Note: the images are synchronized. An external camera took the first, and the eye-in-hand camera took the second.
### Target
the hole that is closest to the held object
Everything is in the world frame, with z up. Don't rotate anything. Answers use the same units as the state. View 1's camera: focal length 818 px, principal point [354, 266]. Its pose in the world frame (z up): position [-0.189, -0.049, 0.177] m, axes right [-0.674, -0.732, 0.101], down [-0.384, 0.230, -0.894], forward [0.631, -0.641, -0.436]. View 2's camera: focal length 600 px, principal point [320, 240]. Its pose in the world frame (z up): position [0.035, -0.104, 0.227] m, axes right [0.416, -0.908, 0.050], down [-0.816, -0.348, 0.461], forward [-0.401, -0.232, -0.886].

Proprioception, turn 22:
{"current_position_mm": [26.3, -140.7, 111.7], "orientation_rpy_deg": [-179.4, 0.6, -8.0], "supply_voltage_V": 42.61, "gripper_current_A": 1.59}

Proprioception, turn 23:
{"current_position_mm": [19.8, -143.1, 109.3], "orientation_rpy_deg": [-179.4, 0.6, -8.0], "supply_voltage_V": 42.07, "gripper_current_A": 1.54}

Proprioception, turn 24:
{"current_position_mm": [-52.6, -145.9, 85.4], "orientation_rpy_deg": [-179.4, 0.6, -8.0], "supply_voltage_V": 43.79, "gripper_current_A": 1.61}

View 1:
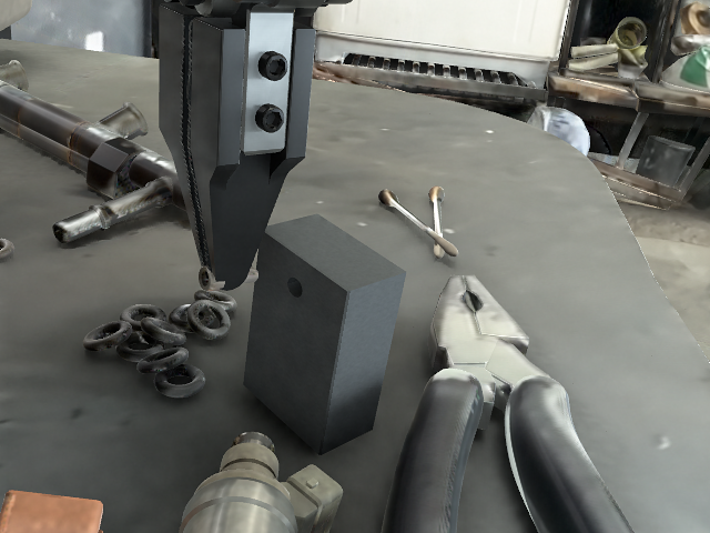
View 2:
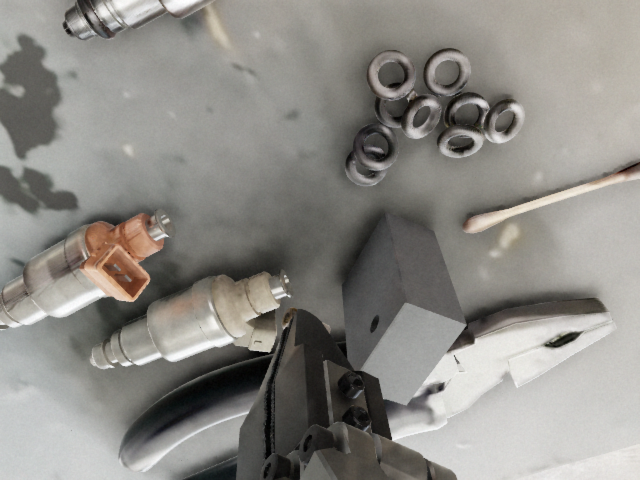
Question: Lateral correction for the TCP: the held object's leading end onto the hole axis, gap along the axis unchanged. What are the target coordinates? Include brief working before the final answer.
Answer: Now at [-52.6, -145.9, 85.4]
Move by [2.7, 0.0, -8.7]
x: -52.6 + 2.7 = -49.9
y: -145.9 + 0.0 = -145.9
z: 85.4 - 8.7 = 76.7
=> [-49.9, -145.9, 76.7]
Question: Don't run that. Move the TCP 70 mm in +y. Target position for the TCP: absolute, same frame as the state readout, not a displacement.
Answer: [-52.6, -75.9, 85.4]
